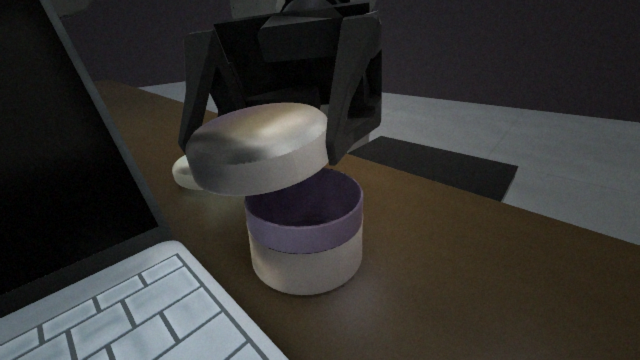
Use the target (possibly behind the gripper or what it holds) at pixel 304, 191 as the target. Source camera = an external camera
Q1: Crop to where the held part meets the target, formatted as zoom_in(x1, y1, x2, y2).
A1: zoom_in(130, 20, 460, 350)
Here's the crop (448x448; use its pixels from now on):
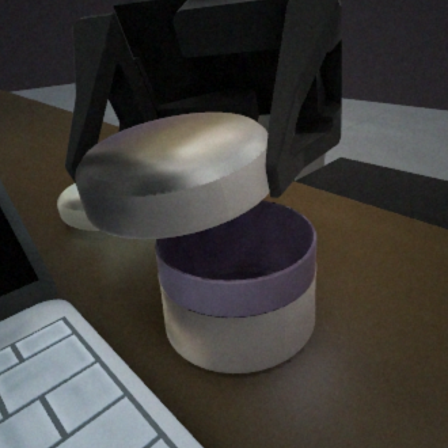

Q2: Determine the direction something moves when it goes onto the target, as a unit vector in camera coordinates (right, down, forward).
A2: [0.02, 0.88, 0.47]

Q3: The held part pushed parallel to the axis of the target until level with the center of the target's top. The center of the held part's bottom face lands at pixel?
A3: [189, 229]

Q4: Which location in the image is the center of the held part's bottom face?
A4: [184, 186]

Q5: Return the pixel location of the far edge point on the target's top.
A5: [229, 199]

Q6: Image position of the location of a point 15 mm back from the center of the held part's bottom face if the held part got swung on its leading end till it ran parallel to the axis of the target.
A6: [179, 147]

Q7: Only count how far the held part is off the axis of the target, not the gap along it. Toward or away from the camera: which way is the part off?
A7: Away from the camera

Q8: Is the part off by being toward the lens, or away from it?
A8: Away from the lens, 5.8 mm.

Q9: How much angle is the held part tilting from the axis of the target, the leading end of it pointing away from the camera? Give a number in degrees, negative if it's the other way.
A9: +4

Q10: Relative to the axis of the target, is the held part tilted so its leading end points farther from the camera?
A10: Yes

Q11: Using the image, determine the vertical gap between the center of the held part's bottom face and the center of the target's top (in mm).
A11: 19.2 mm

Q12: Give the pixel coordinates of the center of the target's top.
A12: [236, 232]

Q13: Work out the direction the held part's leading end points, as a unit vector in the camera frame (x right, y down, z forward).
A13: [0.12, 0.83, 0.54]

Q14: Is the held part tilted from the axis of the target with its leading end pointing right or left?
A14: Right

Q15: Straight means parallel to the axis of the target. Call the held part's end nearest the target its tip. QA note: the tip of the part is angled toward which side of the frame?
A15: Right
